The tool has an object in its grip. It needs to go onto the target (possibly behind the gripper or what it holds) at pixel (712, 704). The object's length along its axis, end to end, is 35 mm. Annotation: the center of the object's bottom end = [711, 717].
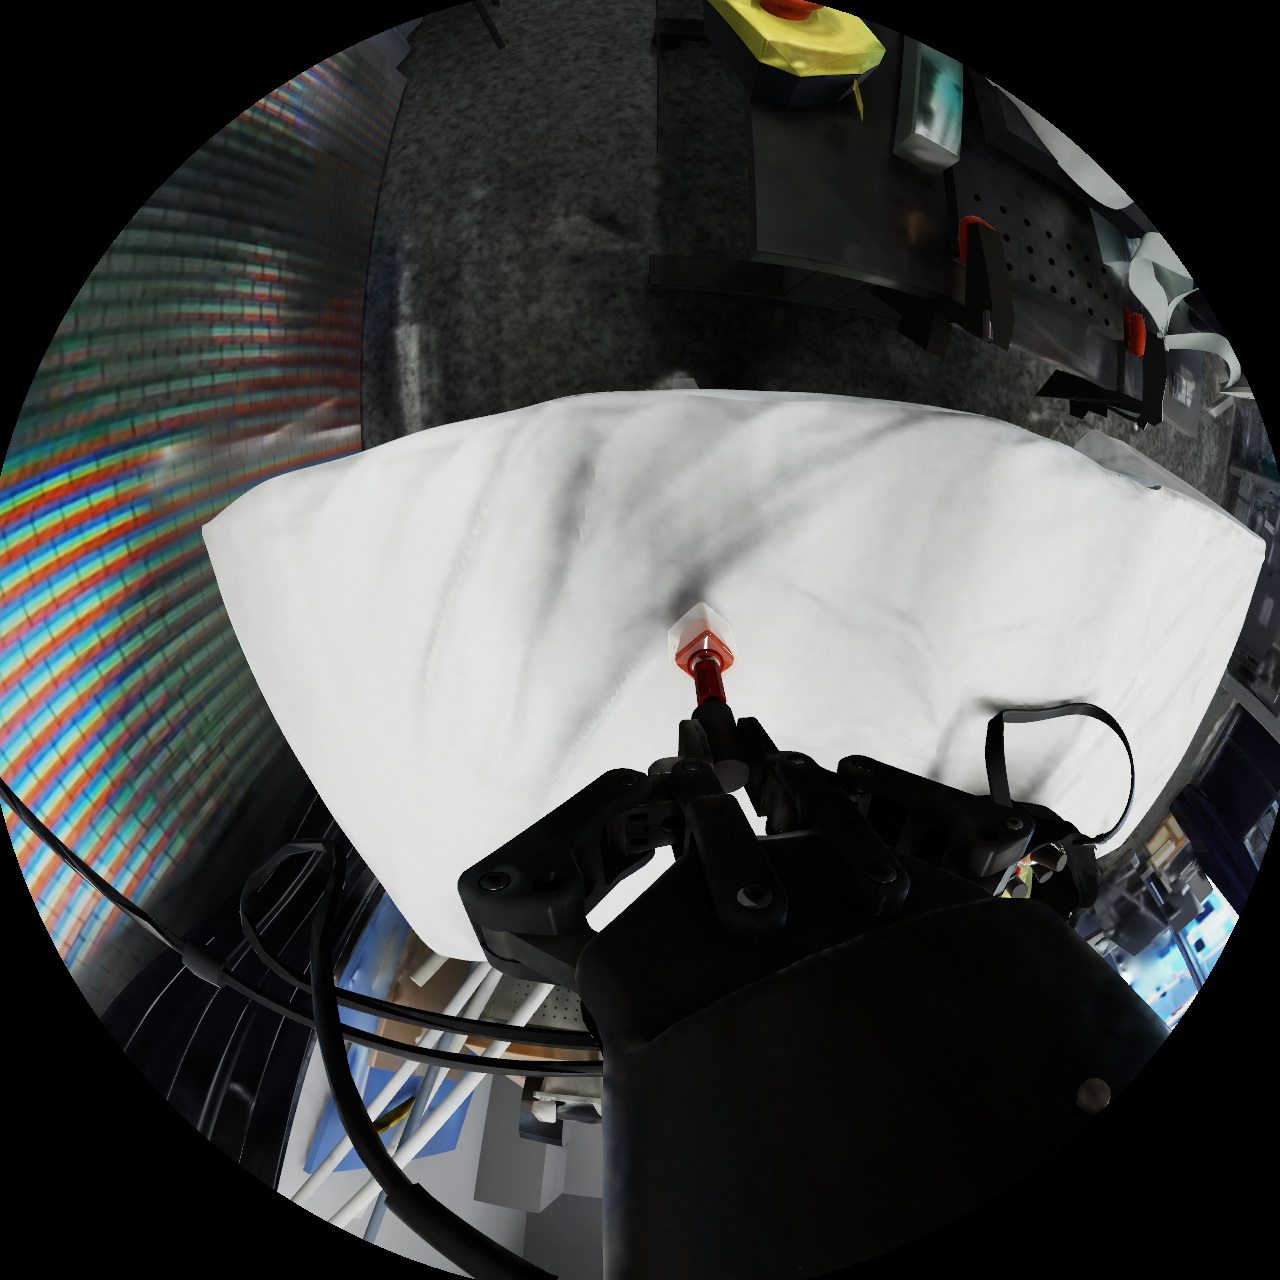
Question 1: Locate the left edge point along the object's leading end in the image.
[691, 721]
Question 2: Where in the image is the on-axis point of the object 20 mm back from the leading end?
[719, 750]
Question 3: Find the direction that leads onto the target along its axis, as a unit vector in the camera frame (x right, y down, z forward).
[0.03, -0.49, 0.87]
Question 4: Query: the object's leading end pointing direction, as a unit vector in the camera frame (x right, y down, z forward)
[-0.02, -0.46, 0.89]
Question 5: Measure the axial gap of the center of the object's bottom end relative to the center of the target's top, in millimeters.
15.2
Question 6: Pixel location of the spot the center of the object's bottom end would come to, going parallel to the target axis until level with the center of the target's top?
[708, 694]
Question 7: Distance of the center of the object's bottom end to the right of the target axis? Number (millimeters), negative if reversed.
-1.0
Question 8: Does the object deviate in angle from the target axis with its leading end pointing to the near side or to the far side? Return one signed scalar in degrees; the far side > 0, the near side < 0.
+1
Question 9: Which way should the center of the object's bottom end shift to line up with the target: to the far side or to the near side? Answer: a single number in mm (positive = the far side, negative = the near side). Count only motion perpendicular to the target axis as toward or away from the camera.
+5.3
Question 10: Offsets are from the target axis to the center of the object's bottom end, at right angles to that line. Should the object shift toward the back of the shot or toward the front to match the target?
Toward the back
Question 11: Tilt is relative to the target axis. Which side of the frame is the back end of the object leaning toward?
Right
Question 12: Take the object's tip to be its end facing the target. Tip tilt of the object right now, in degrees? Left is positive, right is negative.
+3°
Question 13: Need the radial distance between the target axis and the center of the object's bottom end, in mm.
5.4
